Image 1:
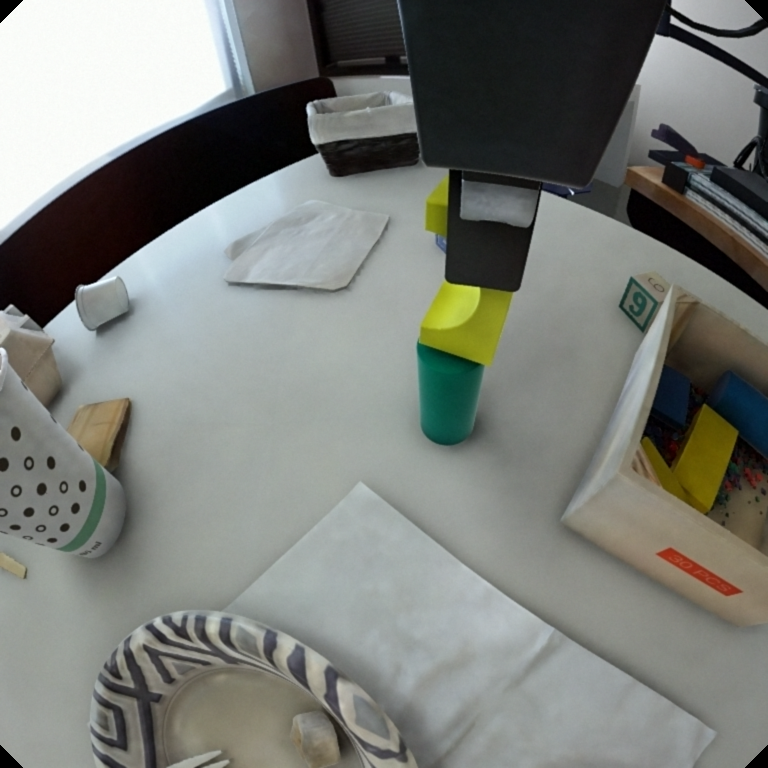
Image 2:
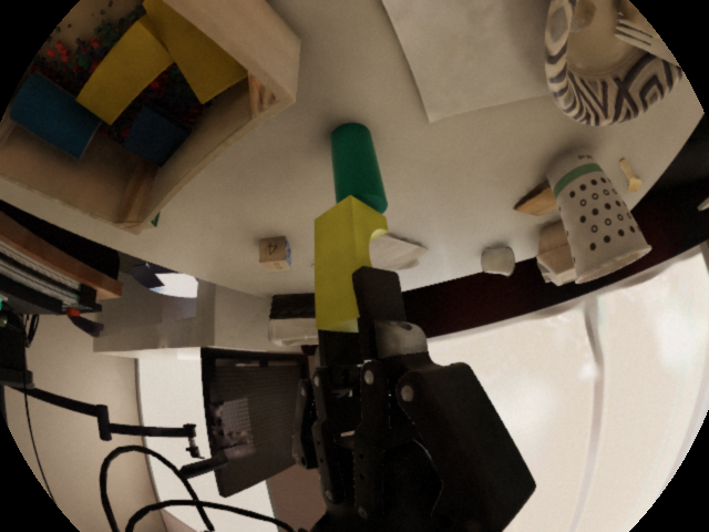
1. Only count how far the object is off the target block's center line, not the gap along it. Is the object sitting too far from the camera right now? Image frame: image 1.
Yes
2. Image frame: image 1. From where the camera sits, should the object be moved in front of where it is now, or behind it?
in front
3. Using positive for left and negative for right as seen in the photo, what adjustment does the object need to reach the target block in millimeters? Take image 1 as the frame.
+4.8 mm
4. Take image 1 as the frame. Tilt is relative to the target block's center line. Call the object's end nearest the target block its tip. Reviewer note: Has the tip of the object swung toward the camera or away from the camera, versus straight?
The tip has swung 2° away from the camera.
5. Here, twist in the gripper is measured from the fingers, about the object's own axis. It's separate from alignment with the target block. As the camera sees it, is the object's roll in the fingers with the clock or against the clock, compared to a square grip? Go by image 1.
with the clock
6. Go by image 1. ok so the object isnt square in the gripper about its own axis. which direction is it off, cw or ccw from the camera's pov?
cw
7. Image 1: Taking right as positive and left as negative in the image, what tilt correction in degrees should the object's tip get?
4°
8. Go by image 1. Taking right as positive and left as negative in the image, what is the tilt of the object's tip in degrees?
-4°
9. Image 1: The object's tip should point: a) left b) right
b
